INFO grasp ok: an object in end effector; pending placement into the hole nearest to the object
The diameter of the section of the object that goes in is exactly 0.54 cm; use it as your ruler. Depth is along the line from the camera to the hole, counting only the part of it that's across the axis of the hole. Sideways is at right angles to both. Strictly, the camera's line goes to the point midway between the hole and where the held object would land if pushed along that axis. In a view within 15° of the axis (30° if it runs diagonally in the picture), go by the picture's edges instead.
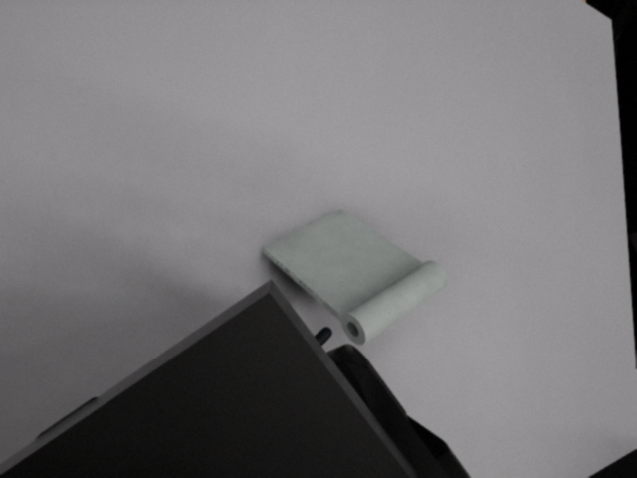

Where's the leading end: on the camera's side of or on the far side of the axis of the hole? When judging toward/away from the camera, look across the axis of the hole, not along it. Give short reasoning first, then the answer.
Leading end at [330, 328], hole at [353, 329]
Gap along the axis ≈ 10.3 mm
Pushed straight in, it lands at [351, 315]
Its miss has a component of 6.2 px towards the camera
Scale that way ≈ 1.38 px/mm
Offset = 6.2 / 1.38 = 4.5 mm
=> Camera's side
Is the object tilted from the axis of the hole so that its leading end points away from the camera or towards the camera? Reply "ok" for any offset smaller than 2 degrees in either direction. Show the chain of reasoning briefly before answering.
If it were straight, the object would be seen about 62° from end-on
It's seen about 80° from end-on
Its tail end leans 80 - 62 = 18° away from the camera, so its leading end points towards the camera
=> Towards
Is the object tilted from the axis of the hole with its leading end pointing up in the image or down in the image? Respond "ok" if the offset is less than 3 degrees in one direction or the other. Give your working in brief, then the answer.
Leading end at [330, 328]
10 mm back along its center line: [310, 348]
If it were straight, that would be at [308, 342]
The difference has a component of 5.4 px down in the image
At about 2.93 px/mm, that's 5.4 / 2.93 = 1.8 mm
Its tail end leans asin(1.8 / 10) = 10° that way, so its leading end points up in the image
=> Up
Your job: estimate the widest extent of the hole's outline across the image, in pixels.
17 px
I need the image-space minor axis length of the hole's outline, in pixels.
8 px
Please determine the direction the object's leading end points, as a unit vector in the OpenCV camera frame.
[0.72, -0.64, 0.27]
